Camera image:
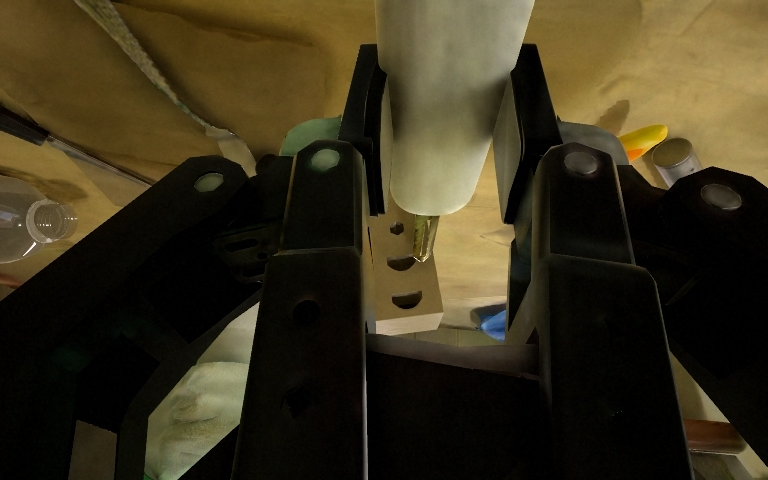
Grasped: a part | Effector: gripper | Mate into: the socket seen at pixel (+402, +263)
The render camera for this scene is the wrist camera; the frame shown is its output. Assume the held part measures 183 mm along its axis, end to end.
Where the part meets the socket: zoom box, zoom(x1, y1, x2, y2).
zoom(360, 210, 480, 330)
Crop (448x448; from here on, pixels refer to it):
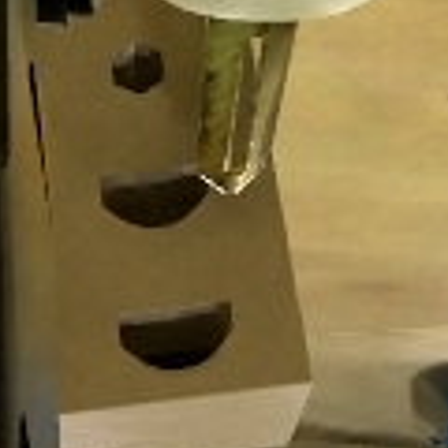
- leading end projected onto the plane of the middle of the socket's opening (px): (231, 194)
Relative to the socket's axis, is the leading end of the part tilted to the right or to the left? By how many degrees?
0°
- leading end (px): (232, 191)
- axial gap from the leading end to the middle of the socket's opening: 0.0014 m
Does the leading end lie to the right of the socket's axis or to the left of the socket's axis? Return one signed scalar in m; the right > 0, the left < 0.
0.0103
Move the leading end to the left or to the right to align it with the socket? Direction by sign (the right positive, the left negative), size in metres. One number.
-0.0103
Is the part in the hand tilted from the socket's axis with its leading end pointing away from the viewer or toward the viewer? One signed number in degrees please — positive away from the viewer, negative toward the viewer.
0
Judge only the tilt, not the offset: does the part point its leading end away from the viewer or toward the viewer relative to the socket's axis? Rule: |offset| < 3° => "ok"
ok
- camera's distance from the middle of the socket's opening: 21.4 cm
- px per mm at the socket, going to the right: 7.2
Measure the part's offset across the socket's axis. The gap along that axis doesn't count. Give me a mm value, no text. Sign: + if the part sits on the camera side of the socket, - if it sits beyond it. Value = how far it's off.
-1.3
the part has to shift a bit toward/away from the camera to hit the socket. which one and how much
toward, 1.3 mm
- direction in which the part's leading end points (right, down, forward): [0.04, 0.39, 0.92]
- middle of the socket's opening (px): (157, 198)
